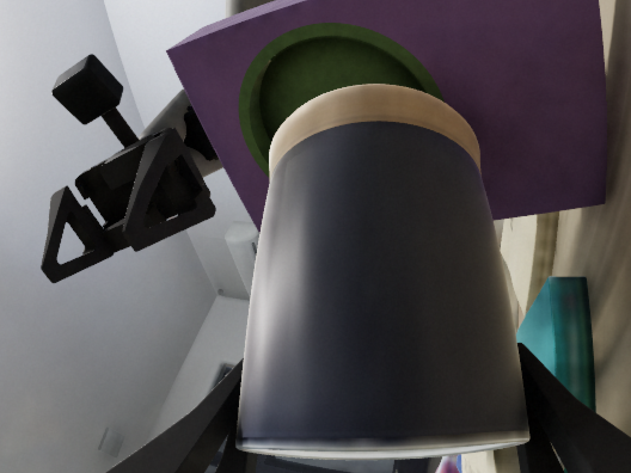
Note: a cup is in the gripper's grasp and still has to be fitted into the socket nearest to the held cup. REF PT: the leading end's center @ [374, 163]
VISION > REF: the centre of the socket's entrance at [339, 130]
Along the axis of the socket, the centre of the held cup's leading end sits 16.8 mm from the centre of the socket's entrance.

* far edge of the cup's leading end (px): [346, 219]
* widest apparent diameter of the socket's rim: 193 px
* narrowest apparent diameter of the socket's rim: 164 px
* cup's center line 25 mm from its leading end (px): [376, 217]
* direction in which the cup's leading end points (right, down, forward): [0.01, -0.76, 0.65]
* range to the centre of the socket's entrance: 18.4 cm
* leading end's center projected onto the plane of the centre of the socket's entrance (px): [381, 141]
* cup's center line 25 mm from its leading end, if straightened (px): [363, 204]
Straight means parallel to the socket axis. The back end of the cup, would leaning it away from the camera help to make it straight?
No
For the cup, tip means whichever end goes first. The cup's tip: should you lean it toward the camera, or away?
away
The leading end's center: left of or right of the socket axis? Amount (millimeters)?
18 mm right
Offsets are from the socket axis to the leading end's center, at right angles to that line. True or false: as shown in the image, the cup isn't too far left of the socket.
True
